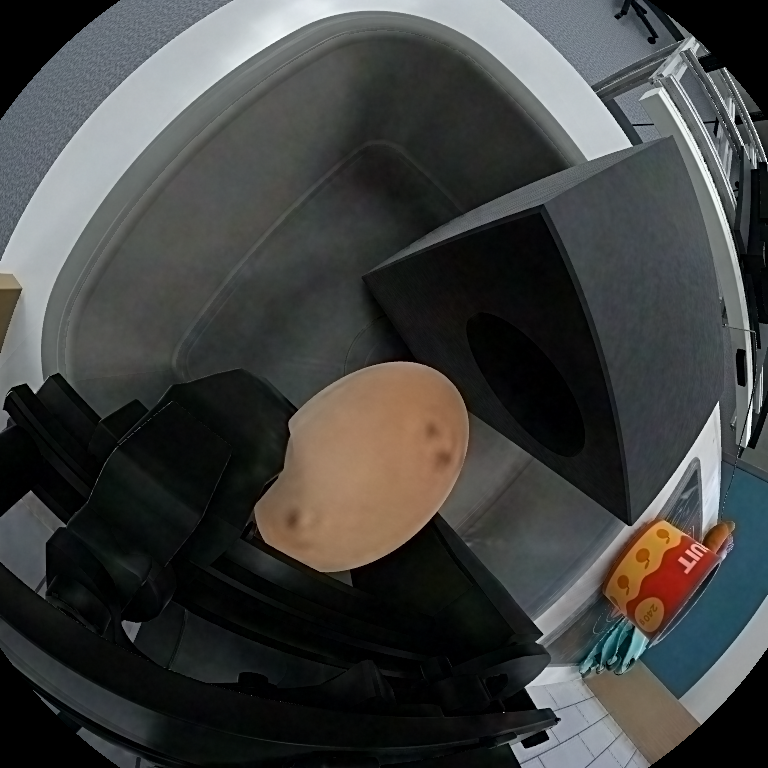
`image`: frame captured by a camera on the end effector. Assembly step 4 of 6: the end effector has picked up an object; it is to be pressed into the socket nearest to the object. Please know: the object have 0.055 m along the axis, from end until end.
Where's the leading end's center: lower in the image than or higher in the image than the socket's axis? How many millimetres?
Higher, 11.2 mm
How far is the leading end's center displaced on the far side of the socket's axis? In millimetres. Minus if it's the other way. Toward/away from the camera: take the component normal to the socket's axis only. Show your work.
Leading end at (449, 380), socket at (522, 389)
Gap along the axis ≈ 10.8 mm
Pushed straight in, it lands at (486, 350)
Its miss has a component of 3.8 px away from the camera
Scale that way ≈ 1.65 px/mm
Offset = 3.8 / 1.65 = 2.3 mm
Answer: +2.3
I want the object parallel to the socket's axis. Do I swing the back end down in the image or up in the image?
Up
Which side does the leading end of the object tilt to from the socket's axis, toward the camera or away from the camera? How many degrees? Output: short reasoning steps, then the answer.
If it were straight, the object would be seen about 78° from end-on
It's seen about 82° from end-on
Its back end leans 82 - 78 = 4° away from the camera, so its leading end points toward the camera
Answer: Toward, 4°
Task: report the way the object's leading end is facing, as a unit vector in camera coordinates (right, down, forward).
[0.70, -0.72, 0.00]
